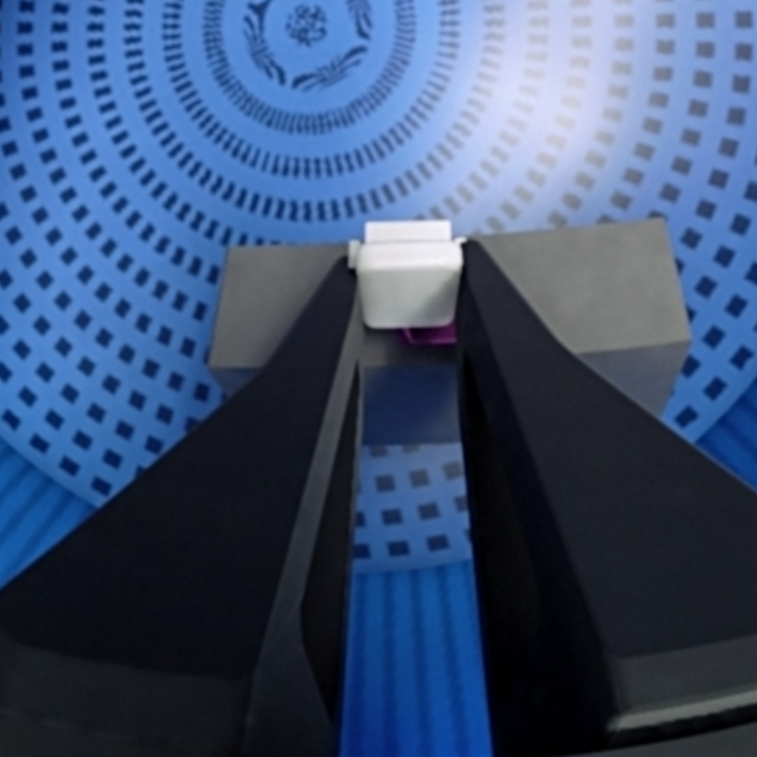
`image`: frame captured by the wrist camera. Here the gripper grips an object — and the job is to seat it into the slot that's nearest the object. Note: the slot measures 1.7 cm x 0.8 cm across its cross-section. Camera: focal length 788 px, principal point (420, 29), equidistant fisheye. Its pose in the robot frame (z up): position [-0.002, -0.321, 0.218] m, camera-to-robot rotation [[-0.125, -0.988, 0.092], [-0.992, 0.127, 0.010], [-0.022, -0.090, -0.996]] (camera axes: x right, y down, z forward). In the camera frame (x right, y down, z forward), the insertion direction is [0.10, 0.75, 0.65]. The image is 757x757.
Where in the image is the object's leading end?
(407, 308)
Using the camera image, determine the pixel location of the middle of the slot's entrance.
(455, 319)
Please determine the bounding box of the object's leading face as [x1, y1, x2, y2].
[365, 287, 451, 329]
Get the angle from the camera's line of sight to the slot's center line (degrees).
28
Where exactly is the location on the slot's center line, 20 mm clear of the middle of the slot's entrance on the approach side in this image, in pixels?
(445, 252)
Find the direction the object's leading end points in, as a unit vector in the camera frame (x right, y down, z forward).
[-0.02, 0.66, 0.75]
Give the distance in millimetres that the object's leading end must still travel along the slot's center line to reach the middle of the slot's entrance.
4.9 mm
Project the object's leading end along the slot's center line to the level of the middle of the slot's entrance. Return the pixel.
(411, 323)
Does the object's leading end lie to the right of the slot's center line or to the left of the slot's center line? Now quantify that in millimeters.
6.9 mm left
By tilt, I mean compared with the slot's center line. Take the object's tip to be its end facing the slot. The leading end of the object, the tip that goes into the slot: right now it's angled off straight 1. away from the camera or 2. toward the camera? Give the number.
1
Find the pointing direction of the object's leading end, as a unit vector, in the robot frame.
[-0.58, 0.11, -0.81]
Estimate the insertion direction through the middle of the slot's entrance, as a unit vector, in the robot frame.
[-0.70, 0.00, -0.72]
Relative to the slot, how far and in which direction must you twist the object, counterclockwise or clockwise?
Twist it 2° clockwise.
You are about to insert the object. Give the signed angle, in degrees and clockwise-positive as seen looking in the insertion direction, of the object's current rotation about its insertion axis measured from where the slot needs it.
-2°
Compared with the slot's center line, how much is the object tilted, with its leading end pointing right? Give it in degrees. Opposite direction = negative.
-5
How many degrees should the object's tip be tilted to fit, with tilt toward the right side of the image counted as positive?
5°
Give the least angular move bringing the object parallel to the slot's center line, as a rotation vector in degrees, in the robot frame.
[-4, 9, 4]
